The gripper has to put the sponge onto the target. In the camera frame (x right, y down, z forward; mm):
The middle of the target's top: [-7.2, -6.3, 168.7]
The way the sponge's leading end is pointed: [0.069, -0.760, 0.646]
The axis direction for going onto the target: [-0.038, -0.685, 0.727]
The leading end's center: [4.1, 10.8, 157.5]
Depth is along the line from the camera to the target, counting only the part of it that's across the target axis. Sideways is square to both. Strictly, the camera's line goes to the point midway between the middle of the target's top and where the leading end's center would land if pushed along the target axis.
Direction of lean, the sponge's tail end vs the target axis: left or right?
left

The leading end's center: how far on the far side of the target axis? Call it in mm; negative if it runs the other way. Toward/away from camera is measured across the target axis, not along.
5.1

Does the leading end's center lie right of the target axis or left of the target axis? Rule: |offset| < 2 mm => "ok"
right

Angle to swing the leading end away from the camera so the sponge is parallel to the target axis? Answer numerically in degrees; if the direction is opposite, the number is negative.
6.2
